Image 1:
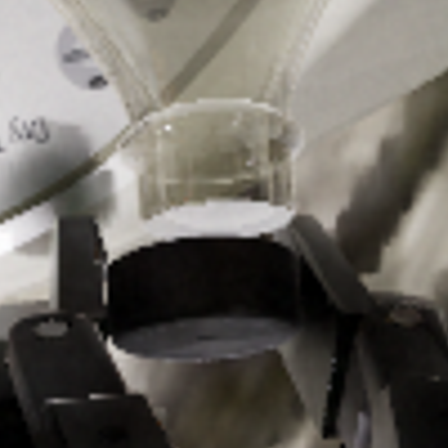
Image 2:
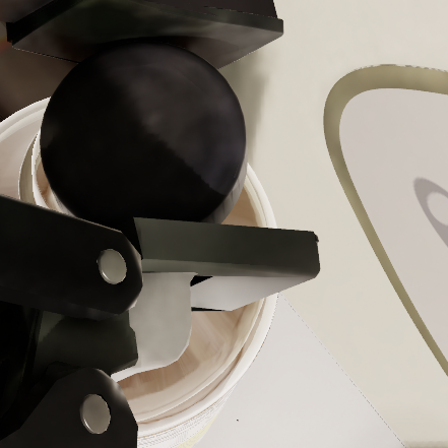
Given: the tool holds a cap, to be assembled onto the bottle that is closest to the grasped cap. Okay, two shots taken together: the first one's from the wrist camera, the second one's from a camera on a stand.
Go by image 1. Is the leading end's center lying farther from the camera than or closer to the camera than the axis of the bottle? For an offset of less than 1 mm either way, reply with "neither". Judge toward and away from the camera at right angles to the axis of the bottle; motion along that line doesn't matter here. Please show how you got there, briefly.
Image 1: leading end at (201, 268), bottle at (218, 223)
Image 2: leading end at (147, 158), bottle at (110, 160)
Let g be the gap along the axis, d the offset away from image 1's camera, and s the offset to the right in image 1
s ≈ -3.1 mm
In image 1 it looks 6.7 mm out along the axis: 0.97 g + 0.25 d = 6.7
In image 2 it looks 5.5 mm across the axis (right is positive): 0.93 d - 0.37 s = 5.5
Solving: g = 5.7 mm, d = 4.7 mm
Answer: farther
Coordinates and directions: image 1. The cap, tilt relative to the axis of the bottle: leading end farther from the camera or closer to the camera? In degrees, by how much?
6° farther
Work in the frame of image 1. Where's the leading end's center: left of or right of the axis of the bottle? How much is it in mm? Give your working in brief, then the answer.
Leading end at (201, 268), bottle at (218, 223)
Gap along the axis ≈ 5.8 mm
Pushed straight on, it lands at (198, 232)
Its miss has a component of 20.1 px left
Scale that way ≈ 6.43 px/mm
Offset = 20.1 / 6.43 = 3.1 mm
Answer: 3.1 mm left
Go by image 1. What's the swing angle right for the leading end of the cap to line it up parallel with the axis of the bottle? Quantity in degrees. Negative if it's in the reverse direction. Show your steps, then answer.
Leading end at (201, 268)
10 mm back along its center line: (205, 329)
If it were straight, that would be at (206, 331)
The difference has a component of 0.1 px left
At about 6.51 px/mm, that's 0.1 / 6.51 = 0.0 mm
Its back end leans asin(0.0 / 10) = 0° that way
Answer: 0
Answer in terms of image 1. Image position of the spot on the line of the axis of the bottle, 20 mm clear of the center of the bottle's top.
(228, 353)
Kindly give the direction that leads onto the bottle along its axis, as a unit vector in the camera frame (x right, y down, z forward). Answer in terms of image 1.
[-0.04, -0.95, 0.30]
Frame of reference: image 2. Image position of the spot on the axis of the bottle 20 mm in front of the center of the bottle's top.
(113, 116)
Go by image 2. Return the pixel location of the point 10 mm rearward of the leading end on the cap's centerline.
(142, 139)
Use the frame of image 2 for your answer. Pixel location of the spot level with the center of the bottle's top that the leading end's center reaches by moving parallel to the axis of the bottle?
(145, 170)
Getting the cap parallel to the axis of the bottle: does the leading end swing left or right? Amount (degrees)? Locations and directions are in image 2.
6° left
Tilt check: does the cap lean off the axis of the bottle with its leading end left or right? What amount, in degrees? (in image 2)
6° right
